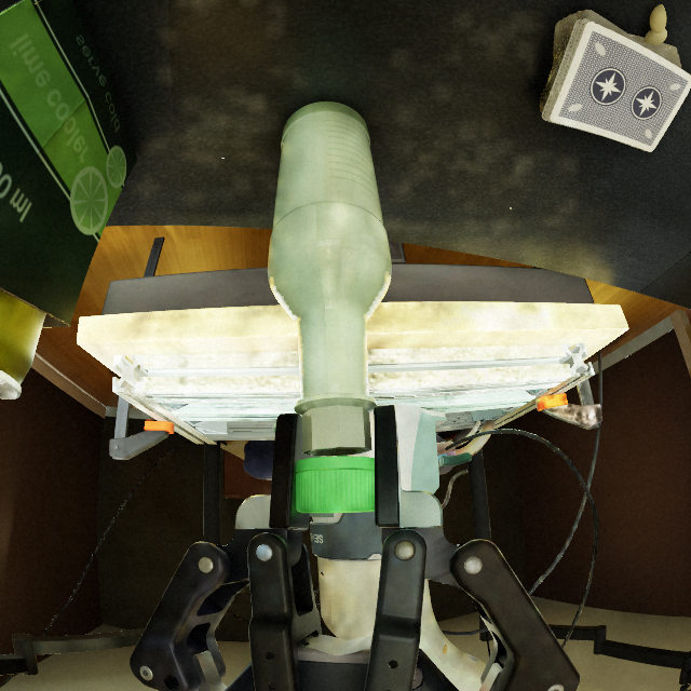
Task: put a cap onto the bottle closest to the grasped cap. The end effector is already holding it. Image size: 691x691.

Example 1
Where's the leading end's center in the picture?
[338, 462]

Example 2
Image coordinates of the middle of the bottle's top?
[337, 451]

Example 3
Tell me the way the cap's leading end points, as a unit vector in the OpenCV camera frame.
[-0.03, -0.89, 0.45]

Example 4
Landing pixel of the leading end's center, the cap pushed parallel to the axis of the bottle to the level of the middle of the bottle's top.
[337, 452]

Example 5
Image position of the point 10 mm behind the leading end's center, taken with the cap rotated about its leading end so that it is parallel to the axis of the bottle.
[339, 494]

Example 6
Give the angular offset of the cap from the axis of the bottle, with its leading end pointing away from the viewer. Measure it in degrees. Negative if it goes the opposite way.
2

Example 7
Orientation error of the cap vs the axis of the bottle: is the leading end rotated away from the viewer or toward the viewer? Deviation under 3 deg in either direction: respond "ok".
ok

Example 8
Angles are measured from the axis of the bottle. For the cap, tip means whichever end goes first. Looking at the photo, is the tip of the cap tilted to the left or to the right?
To the right.

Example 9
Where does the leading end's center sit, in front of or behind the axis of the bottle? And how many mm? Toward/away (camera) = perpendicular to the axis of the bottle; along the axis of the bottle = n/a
Can't tell exactly from this view: probably between 1 mm in front and 10 mm behind. A closer look or another angle would help.
